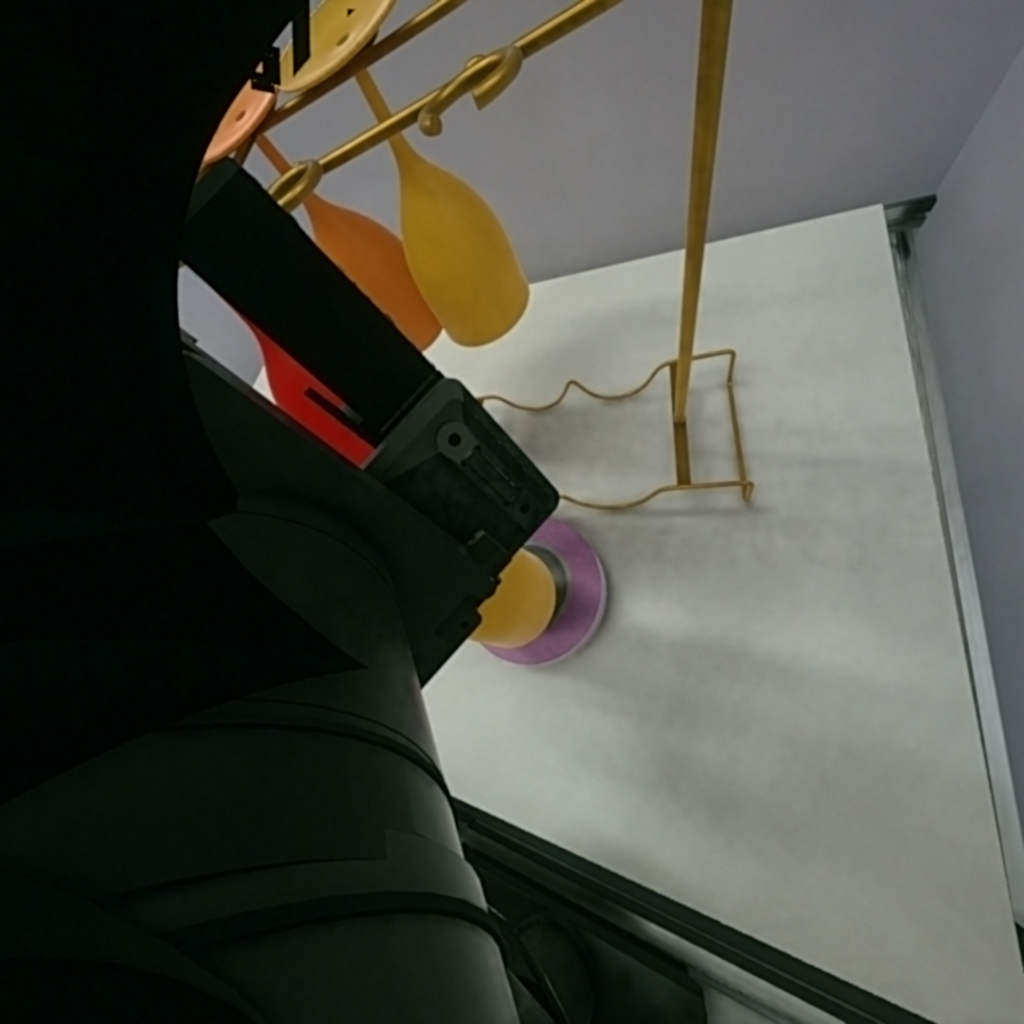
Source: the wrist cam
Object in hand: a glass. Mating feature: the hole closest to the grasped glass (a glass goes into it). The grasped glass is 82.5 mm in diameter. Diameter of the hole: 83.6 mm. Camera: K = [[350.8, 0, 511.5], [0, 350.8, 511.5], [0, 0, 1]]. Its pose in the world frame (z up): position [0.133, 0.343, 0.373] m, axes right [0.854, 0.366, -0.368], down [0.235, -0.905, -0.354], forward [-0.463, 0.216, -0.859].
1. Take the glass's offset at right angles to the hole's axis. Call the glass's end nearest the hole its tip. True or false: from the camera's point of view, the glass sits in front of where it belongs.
True
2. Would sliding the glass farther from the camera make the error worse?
No
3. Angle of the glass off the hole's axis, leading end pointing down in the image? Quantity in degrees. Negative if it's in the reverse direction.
0.1
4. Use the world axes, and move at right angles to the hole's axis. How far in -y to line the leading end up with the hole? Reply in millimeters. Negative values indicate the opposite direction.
-17.1
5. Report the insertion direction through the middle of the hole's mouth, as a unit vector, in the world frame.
[0.00, 0.00, -1.00]
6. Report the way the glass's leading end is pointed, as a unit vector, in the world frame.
[0.02, 0.00, -1.00]
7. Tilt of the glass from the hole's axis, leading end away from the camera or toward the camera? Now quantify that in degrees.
0.9 degrees toward
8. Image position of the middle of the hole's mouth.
[526, 584]
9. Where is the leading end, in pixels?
[509, 596]
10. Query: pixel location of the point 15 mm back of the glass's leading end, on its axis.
[502, 593]
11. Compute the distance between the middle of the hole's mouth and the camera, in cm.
36.5 cm
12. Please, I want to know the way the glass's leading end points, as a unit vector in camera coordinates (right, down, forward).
[0.38, 0.36, 0.85]
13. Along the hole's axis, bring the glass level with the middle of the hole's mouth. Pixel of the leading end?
[529, 604]
